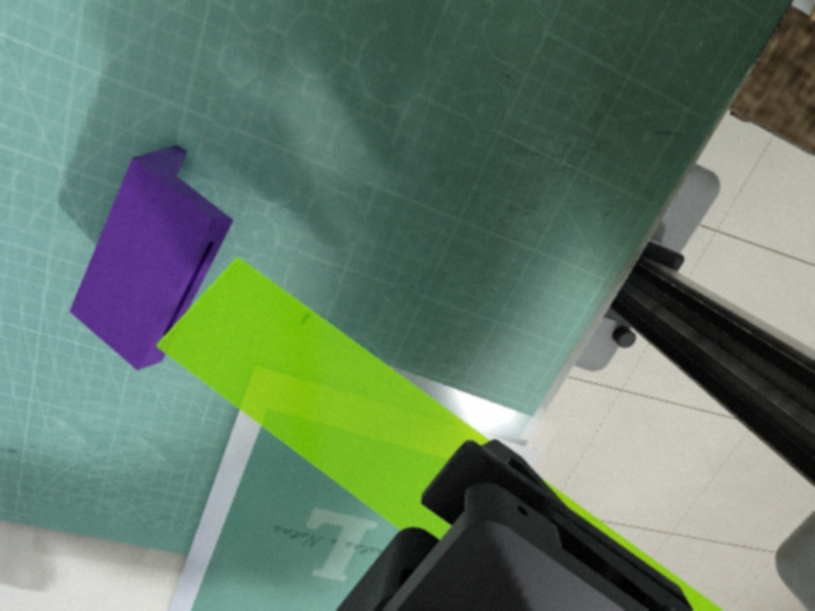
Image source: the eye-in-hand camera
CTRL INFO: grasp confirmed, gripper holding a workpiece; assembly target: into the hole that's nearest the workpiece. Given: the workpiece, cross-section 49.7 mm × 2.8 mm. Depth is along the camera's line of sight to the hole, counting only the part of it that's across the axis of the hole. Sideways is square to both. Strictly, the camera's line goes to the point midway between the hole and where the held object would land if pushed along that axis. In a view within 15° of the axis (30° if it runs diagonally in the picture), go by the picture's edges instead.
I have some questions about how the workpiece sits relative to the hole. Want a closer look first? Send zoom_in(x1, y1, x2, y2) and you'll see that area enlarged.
zoom_in(90, 220, 440, 570)
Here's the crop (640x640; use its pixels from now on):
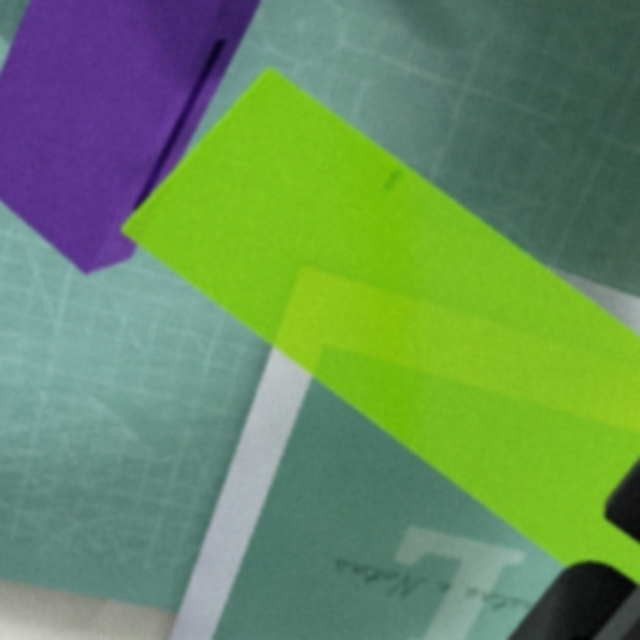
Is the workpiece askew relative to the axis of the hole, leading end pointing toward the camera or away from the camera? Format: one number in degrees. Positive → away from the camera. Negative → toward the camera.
-3.9
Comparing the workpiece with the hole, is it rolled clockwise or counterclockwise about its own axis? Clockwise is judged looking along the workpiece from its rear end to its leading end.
Clockwise
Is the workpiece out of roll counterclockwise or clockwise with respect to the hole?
Clockwise
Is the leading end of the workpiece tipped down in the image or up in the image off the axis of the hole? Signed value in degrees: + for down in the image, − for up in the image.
2.6
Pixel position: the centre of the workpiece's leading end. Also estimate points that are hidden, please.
(198, 146)
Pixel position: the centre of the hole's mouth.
(178, 128)
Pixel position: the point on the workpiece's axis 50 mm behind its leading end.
(368, 272)
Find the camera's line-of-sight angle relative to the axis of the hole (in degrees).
61.4°
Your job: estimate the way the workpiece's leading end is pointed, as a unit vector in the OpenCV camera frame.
[-0.81, -0.58, 0.06]
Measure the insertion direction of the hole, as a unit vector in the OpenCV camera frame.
[-0.79, -0.60, 0.14]
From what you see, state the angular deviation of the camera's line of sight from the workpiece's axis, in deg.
66.9°
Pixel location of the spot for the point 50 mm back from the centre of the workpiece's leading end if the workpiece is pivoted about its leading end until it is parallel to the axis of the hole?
(359, 278)
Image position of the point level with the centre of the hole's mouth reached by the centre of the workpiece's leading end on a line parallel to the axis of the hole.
(177, 129)
